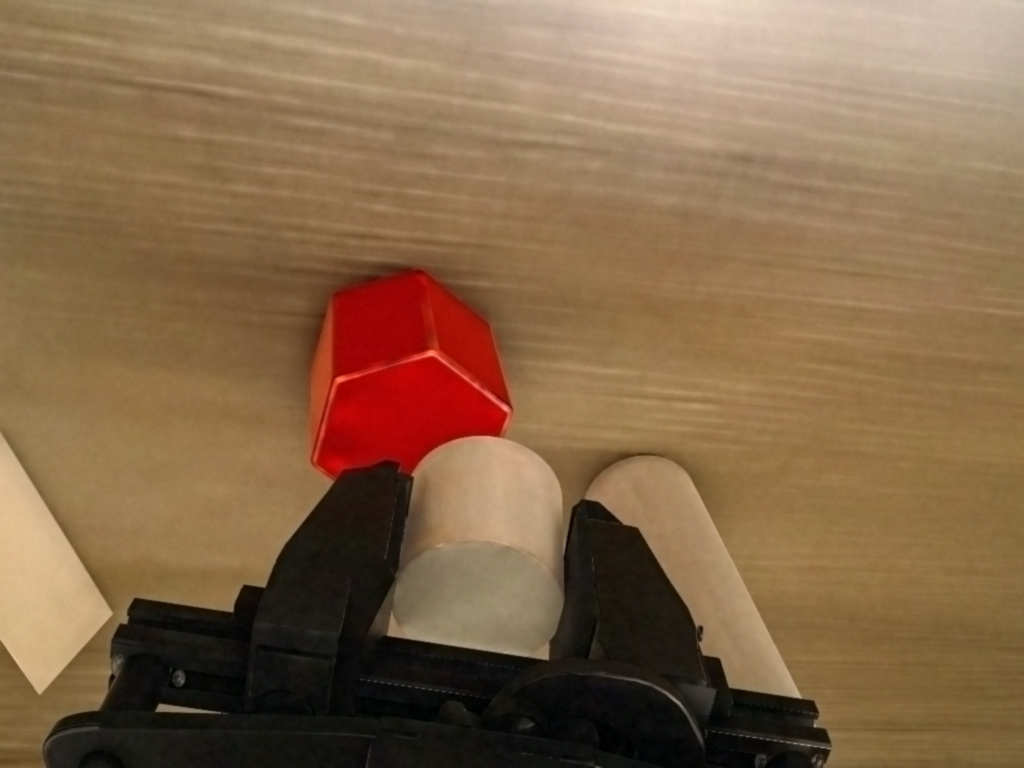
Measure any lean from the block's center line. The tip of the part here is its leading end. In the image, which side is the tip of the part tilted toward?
Right

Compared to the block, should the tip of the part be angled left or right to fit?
Left.

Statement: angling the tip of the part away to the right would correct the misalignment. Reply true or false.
false

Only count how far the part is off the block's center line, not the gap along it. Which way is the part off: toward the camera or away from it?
Away from the camera, 1 mm.

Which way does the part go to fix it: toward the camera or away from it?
Toward the camera, 1 mm.

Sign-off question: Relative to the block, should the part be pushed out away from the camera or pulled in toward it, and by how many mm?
In toward the camera, 1 mm

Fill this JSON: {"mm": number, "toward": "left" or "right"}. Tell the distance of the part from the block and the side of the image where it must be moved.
{"mm": 12, "toward": "left"}

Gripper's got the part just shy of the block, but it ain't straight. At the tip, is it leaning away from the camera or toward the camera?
Toward

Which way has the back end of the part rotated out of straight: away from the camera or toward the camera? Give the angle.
Away from the camera, 1.8°
